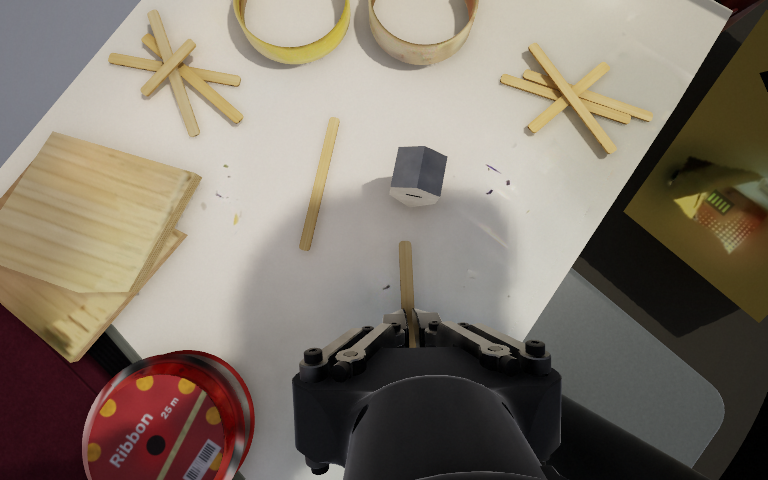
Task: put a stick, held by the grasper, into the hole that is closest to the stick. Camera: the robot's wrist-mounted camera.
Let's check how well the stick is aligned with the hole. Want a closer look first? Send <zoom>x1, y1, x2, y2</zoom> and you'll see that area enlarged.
<zoom>330, 160, 460, 290</zoom>
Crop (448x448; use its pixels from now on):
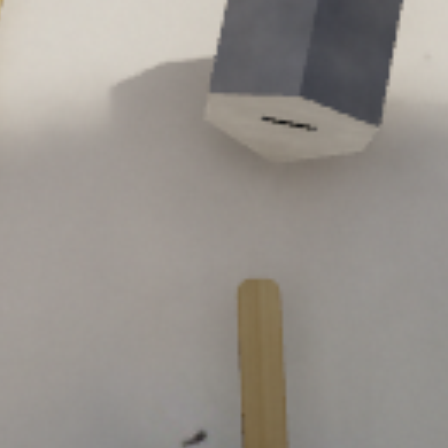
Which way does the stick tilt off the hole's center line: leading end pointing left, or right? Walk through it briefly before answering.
Leading end at (257, 279)
30 mm back along its center line: (264, 430)
If it were straight, that would be at (228, 427)
The difference has a component of 35.8 px right
At about 5.13 px/mm, that's 35.8 / 5.13 = 7.0 mm
Its rear end leans asin(7.0 / 30) = 13° that way, so its leading end points left
=> left
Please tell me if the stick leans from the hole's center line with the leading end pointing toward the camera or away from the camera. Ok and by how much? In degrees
away, 1°
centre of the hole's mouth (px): (288, 123)
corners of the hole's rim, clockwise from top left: (266, 117), (311, 126), (310, 129), (266, 120)
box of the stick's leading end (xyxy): [237, 277, 278, 280]
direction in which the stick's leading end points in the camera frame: [-0.04, -0.99, 0.17]
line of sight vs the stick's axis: 81°
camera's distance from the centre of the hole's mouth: 25.2 cm
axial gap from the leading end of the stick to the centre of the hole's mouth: 33.2 mm
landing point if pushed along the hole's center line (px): (288, 119)
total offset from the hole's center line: 2.7 mm
